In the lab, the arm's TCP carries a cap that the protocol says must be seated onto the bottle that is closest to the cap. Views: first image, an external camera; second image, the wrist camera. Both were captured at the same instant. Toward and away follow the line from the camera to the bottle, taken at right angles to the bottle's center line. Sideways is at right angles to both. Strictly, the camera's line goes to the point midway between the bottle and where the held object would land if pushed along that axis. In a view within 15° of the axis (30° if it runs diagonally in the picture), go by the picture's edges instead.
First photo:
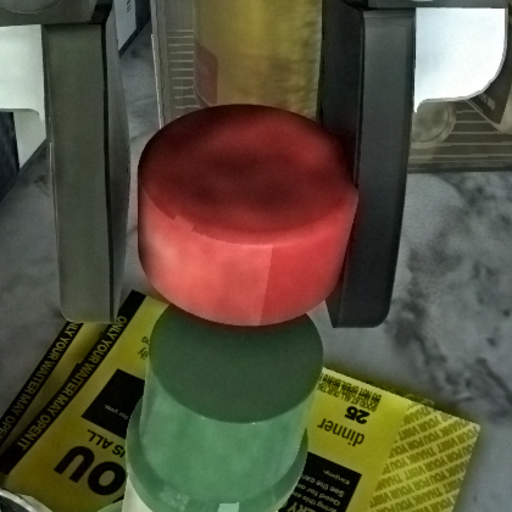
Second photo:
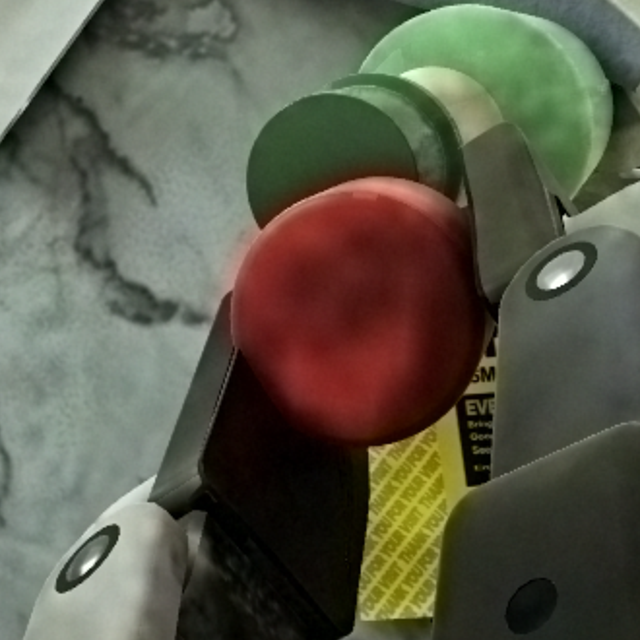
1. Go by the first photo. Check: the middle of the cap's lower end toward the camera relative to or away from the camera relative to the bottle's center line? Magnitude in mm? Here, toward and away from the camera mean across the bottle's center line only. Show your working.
The first photo: leading end at (241, 247), bottle at (237, 347)
The second photo: leading end at (382, 291), bottle at (330, 183)
Let g be the gap along the axis, d the offset away from the first photo's camera, and s the offset to the right in the first photo
s ≈ -1.3 mm
In the first photo it looks 12.1 mm out along the axis: 0.64 g + 0.77 d + 0.01 s = 12.1
In the second photo it looks 13.4 mm across the axis (down is positive): 1.0 d = 13.4
Solving: g = 2.8 mm, d = 13.4 mm
Answer: Away, 13.4 mm
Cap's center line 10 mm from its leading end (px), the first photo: (248, 183)
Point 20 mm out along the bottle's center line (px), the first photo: (256, 214)
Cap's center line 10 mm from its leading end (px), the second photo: (360, 314)
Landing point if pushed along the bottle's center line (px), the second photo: (387, 285)
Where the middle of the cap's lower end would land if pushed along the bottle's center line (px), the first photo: (239, 264)
